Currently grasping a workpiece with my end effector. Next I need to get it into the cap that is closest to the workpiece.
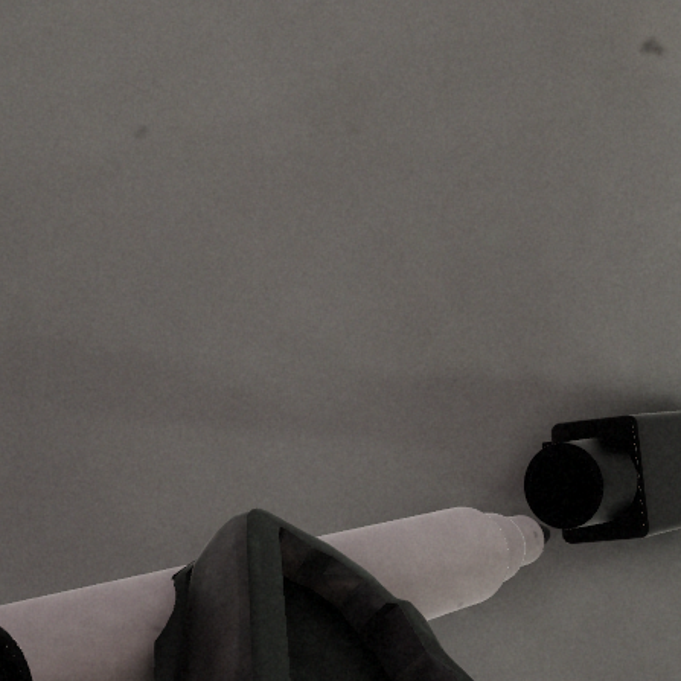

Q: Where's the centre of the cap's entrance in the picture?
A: (562, 486)

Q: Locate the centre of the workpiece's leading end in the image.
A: (543, 533)

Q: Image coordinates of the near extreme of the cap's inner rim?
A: (594, 479)

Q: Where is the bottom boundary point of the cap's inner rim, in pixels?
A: (569, 520)

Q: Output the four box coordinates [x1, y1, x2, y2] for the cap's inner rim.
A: [530, 451, 595, 520]

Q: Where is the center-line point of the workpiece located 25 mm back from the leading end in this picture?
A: (431, 564)

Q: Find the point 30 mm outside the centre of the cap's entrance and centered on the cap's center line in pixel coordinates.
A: (432, 507)

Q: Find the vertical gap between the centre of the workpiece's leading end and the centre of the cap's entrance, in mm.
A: 7.6

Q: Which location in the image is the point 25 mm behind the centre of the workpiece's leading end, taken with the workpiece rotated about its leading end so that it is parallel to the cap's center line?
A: (429, 558)

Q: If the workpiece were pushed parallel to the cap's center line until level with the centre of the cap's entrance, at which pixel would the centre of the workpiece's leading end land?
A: (572, 527)

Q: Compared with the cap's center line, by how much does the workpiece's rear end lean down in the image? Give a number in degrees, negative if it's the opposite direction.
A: 1

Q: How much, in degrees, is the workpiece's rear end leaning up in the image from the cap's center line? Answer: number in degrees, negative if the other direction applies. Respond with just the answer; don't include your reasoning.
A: -1
